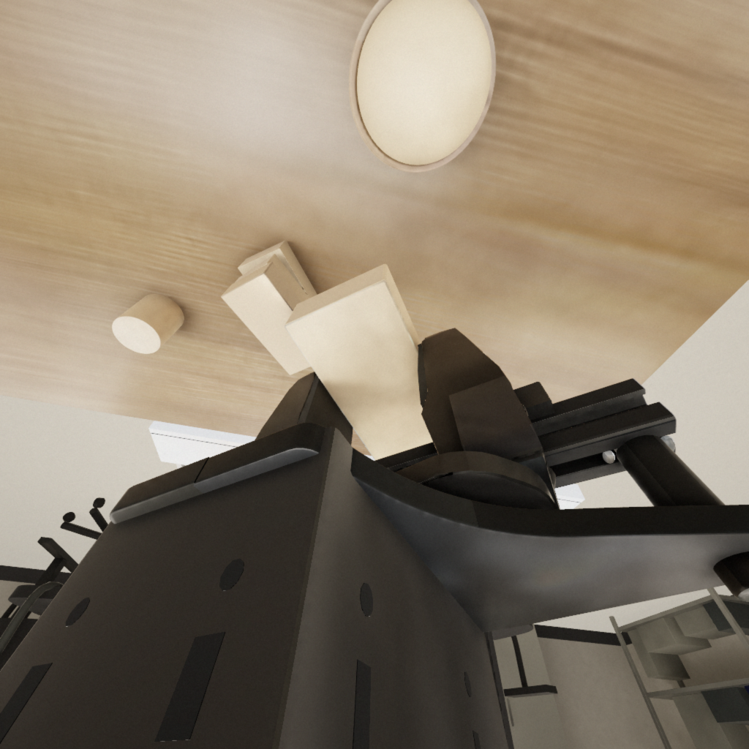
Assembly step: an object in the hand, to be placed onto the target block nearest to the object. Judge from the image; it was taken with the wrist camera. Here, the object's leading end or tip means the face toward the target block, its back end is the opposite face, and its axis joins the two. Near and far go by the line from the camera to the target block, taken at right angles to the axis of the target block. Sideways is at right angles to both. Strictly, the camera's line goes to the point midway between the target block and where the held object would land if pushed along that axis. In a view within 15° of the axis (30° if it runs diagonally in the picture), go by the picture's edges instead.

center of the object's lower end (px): (381, 364)
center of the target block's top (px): (278, 330)
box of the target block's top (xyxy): [220, 272, 329, 375]
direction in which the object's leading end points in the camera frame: [0.04, -0.57, 0.82]

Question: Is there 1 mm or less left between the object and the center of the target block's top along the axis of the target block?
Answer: no
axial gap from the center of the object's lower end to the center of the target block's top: 66.5 mm
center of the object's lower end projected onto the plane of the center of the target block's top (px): (384, 281)

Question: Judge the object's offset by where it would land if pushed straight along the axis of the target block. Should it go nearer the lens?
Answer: No

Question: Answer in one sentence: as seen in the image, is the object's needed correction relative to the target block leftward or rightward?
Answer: Its needed correction is leftward.

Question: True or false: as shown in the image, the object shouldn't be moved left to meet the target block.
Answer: False

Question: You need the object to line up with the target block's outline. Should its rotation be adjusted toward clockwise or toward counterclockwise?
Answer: It should be adjusted toward counterclockwise.

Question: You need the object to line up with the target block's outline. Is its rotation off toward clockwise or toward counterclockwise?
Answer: It's off toward clockwise.

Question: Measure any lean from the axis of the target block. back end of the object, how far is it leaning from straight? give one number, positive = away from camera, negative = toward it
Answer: -5°

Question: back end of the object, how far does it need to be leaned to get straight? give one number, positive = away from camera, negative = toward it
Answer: +5°

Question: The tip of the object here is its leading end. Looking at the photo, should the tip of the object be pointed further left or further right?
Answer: It should be pointed further left.

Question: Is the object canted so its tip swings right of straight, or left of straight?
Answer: Right
